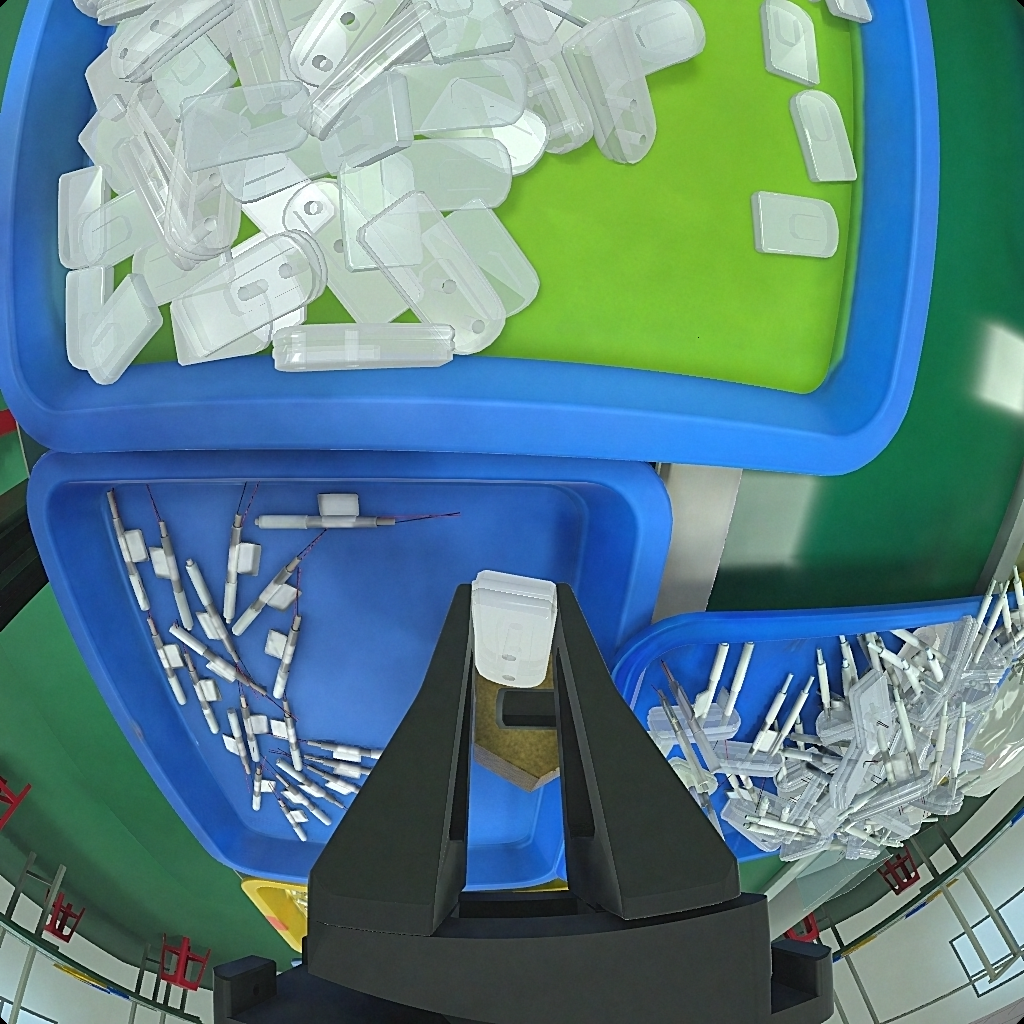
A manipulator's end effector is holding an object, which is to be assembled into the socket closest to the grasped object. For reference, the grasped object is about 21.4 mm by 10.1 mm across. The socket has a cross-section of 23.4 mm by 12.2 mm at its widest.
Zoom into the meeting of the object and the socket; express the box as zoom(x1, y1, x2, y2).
zoom(420, 550, 650, 780)
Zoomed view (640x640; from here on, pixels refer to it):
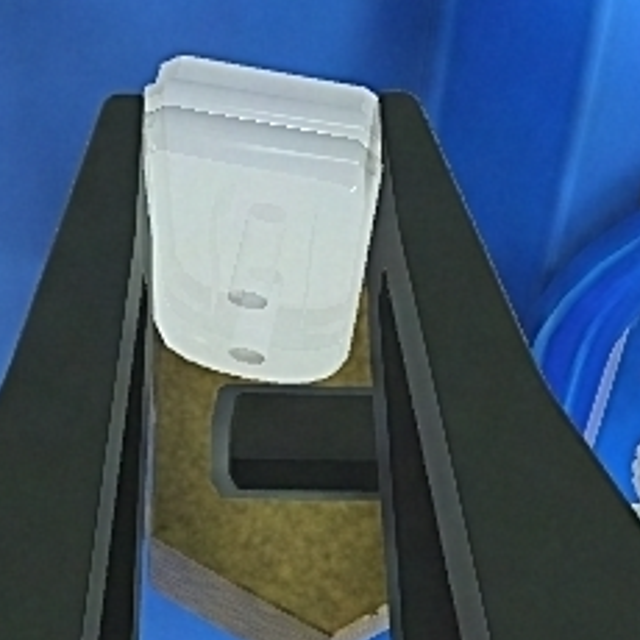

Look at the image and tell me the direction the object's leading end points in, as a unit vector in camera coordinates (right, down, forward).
[-0.01, 0.67, 0.74]

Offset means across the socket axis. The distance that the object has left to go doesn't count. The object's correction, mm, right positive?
11.4 mm

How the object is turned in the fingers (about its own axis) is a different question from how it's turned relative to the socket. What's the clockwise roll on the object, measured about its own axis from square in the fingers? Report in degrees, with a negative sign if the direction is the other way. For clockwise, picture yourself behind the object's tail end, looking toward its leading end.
+13.1

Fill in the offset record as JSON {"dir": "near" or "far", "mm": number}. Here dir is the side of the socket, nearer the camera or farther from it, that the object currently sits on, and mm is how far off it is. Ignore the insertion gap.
{"dir": "far", "mm": 6.6}

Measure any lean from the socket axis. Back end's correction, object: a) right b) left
a

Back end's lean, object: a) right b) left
b

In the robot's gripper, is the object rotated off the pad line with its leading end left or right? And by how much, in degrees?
0.2 degrees right

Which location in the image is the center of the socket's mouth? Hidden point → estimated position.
[329, 442]

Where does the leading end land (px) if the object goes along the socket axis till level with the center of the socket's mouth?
[250, 367]

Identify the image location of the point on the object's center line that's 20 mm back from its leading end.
[258, 264]

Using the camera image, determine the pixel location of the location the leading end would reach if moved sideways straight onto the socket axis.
[338, 419]

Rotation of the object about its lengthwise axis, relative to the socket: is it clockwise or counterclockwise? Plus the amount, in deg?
11.5 degrees clockwise

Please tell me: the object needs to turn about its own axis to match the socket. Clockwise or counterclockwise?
counterclockwise

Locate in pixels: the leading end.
[255, 341]
